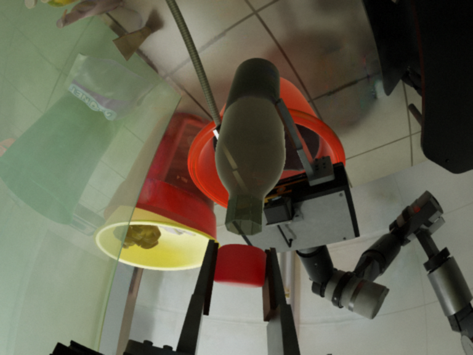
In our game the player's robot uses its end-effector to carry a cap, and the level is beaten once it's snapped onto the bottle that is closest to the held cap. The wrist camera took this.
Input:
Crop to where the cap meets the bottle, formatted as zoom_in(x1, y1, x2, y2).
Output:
zoom_in(200, 210, 300, 310)
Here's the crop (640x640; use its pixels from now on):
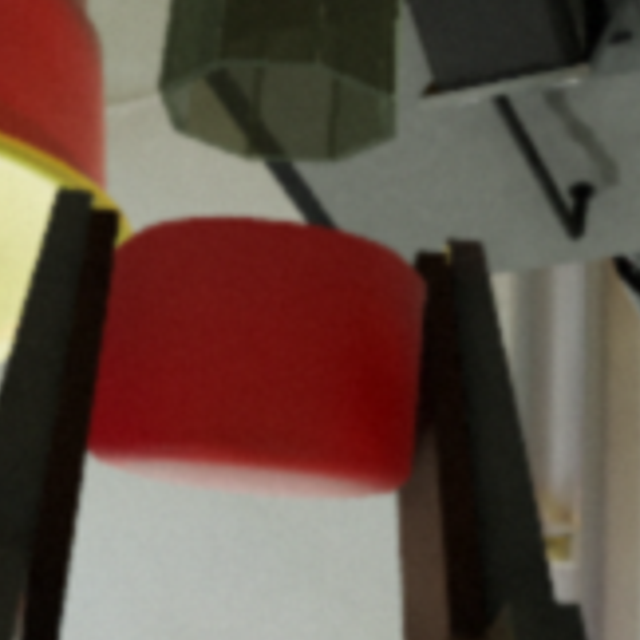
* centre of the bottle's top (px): (278, 116)
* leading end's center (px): (269, 258)
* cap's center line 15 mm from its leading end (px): (253, 403)
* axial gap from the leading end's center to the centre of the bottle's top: 15.7 mm
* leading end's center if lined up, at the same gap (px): (266, 255)
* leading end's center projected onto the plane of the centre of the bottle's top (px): (281, 119)
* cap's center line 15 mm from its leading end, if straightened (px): (256, 400)
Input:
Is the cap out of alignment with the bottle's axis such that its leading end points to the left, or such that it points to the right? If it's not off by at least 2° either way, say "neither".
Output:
neither
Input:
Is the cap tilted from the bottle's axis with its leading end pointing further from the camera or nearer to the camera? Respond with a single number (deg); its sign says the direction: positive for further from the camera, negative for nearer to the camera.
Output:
-5
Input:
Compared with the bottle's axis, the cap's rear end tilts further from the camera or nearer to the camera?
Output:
further
